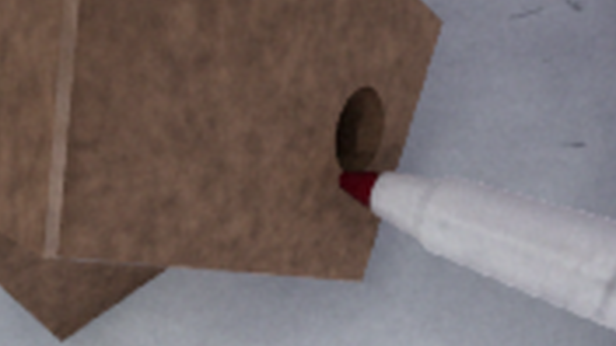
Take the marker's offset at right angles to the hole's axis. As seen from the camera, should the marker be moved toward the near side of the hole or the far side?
far

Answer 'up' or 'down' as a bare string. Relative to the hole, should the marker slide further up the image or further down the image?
up
